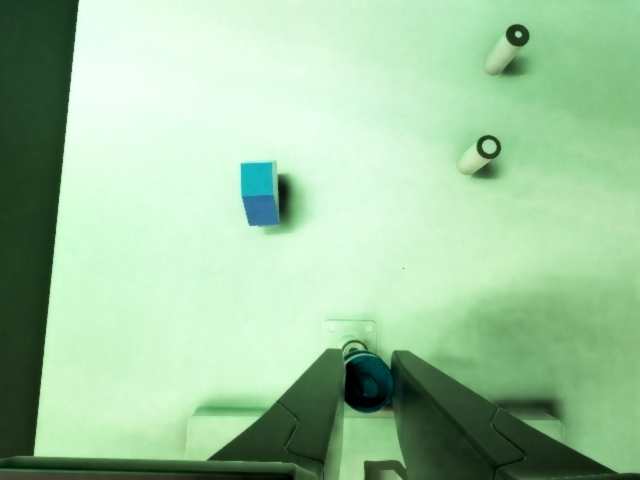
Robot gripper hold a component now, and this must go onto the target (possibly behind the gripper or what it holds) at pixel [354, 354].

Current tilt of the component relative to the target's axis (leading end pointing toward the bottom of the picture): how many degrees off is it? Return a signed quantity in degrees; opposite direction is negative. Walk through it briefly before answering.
Leading end at (361, 376)
20 mm back along its center line: (369, 387)
If it were straight, that would be at (372, 394)
The difference has a component of 7.1 px toward the top of the picture
At about 4.5 px/mm, that's 7.1 / 4.5 = 1.6 mm
Its back end leans asin(1.6 / 20) = 5° that way, so its leading end points toward the bottom of the picture
So: 5
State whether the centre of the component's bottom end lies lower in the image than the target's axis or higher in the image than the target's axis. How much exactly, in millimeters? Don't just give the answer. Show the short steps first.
Leading end at (361, 376), target at (354, 354)
Gap along the axis ≈ 6.3 mm
Pushed straight on, it lands at (358, 371)
Its miss has a component of 17.4 px toward the bottom of the picture
Scale that way ≈ 3.49 px/mm
Offset = 17.4 / 3.49 = 5.0 mm
So: Lower, 5.0 mm
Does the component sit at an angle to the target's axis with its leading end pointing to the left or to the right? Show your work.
Leading end at (361, 376)
20 mm back along its center line: (369, 387)
If it were straight, that would be at (372, 394)
The difference has a component of 3.2 px to the left
At about 4.32 px/mm, that's 3.2 / 4.32 = 0.7 mm
Its back end leans asin(0.7 / 20) = 2° that way, so its leading end points to the right
So: Right
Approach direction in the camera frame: [-0.02, 0.12, 0.99]
